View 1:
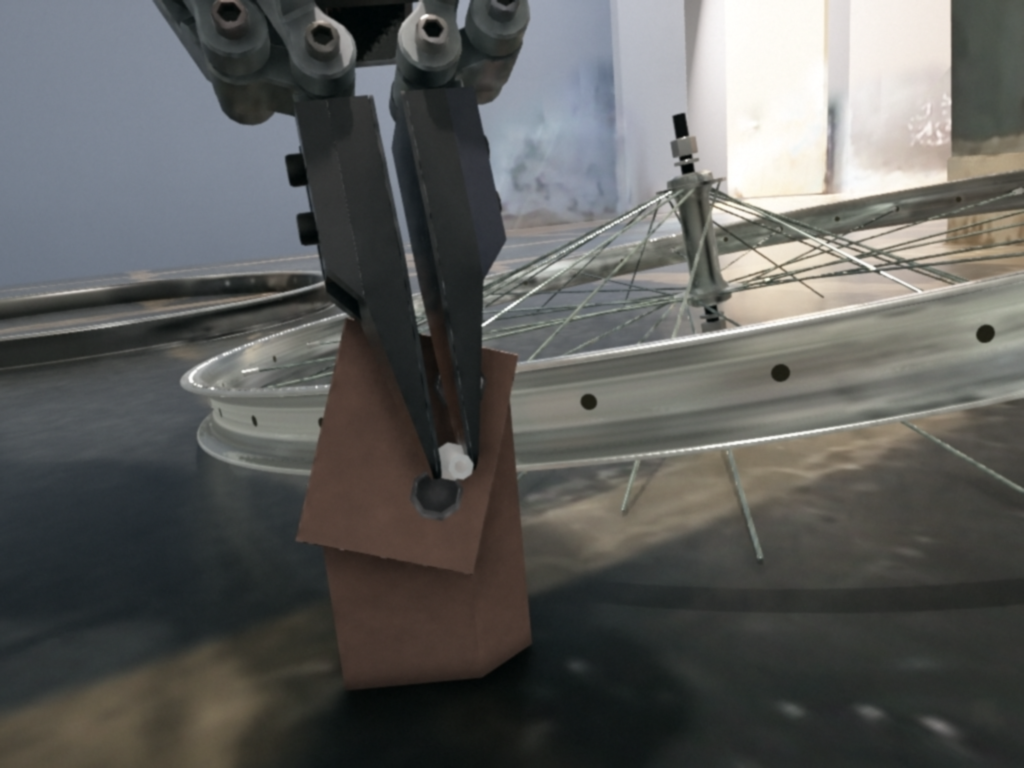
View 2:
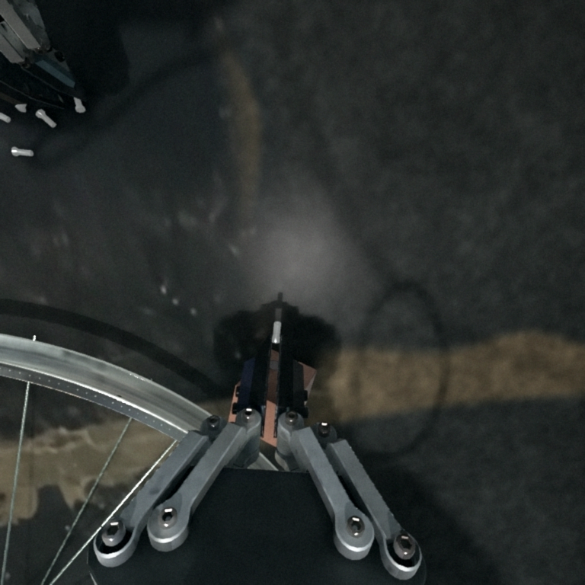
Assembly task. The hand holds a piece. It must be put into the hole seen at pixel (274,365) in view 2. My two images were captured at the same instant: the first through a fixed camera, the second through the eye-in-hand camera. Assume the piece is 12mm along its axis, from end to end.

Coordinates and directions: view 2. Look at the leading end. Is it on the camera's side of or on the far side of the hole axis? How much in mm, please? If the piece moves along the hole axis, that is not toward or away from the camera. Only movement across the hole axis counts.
Camera's side, 7.3 mm
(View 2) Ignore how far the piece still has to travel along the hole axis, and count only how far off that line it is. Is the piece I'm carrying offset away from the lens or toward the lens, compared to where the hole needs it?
It's offset toward the lens.
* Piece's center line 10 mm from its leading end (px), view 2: x=277, y=326
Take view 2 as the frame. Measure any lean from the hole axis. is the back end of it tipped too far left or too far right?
left
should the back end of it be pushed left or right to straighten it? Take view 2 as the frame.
right
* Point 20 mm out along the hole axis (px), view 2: x=281, y=338
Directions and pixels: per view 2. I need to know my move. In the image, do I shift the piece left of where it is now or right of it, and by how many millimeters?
Right of it, 2.8 mm
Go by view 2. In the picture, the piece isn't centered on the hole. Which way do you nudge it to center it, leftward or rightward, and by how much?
Rightward, 2.8 mm
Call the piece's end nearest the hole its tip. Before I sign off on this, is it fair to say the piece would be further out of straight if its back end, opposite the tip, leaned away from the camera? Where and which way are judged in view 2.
Yes
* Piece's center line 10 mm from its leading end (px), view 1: x=458, y=465
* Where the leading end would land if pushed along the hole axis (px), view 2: x=268, y=371
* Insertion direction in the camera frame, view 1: [-0.09, 0.04, 0.99]
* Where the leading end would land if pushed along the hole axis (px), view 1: x=448, y=454
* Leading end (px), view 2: x=275, y=341
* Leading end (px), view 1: x=449, y=460
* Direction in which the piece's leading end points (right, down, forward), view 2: [-0.11, 0.91, 0.40]
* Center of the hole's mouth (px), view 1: x=436, y=494
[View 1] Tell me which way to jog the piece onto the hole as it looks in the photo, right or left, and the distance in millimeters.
Left, 2.2 millimeters
